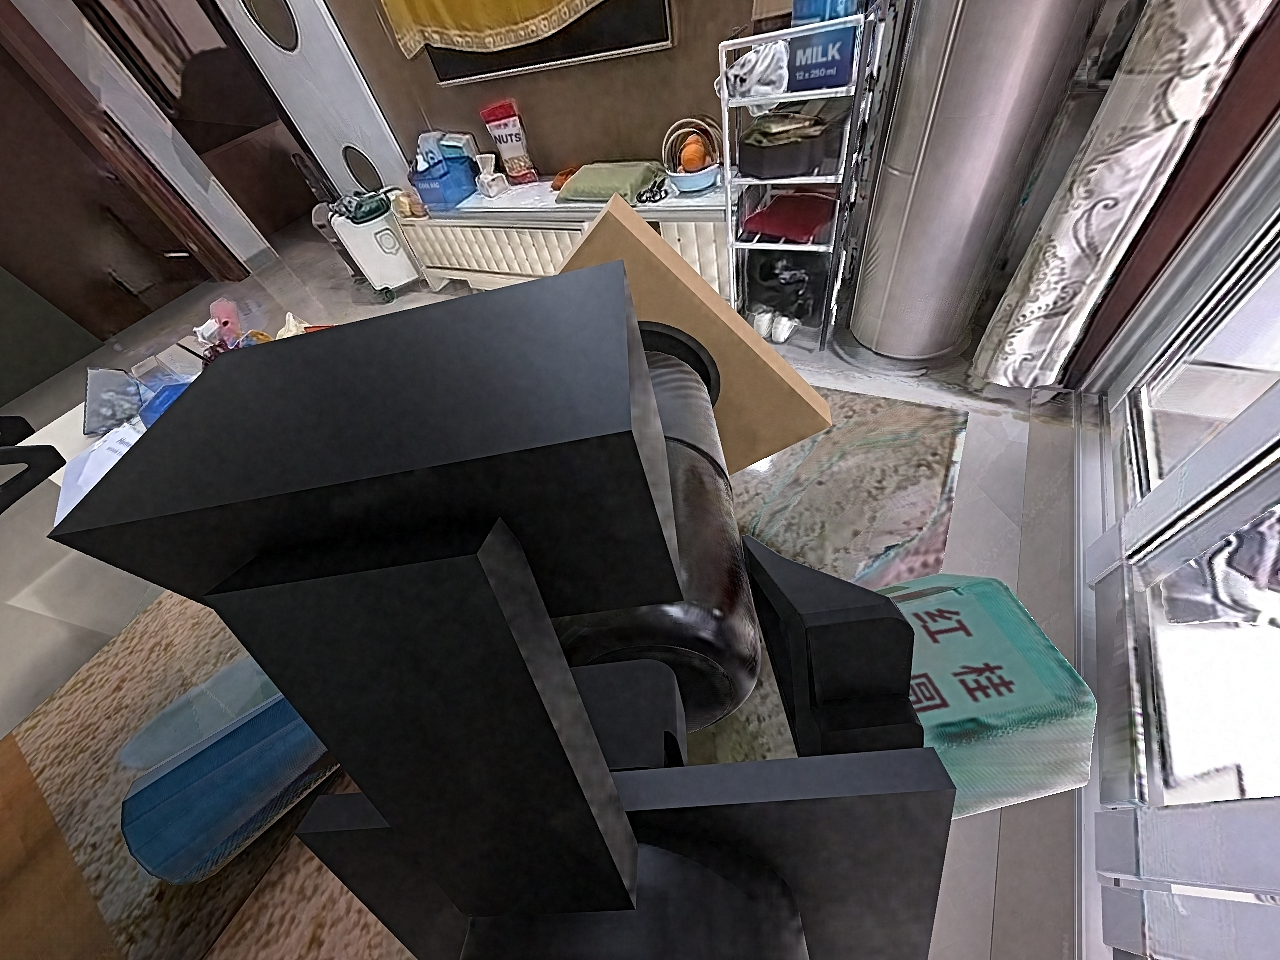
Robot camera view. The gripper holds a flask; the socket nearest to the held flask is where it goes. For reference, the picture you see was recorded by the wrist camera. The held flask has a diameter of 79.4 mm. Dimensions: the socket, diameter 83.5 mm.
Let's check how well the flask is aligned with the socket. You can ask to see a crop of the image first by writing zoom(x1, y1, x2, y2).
zoom(290, 260, 930, 900)
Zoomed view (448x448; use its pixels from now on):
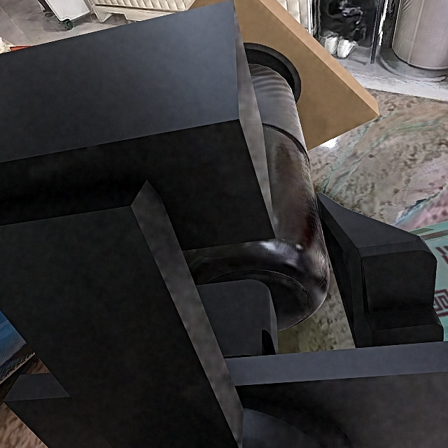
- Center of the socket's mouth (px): (249, 87)
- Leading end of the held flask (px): (249, 107)
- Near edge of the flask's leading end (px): (256, 63)
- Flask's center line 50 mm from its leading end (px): (249, 138)
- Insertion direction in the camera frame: [0.14, -0.80, 0.59]
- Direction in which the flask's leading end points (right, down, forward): [0.01, -0.58, 0.82]
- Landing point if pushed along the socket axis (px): (253, 86)
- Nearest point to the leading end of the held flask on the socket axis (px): (245, 108)
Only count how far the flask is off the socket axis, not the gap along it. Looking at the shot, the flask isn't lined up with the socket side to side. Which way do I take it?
Left
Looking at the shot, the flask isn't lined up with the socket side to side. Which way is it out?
Right
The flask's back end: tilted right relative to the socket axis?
Yes
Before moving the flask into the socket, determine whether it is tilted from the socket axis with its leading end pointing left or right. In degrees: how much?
Left, 5°
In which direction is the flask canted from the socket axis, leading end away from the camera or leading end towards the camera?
Away
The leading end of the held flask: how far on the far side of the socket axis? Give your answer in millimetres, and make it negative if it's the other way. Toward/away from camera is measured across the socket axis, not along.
-1.7
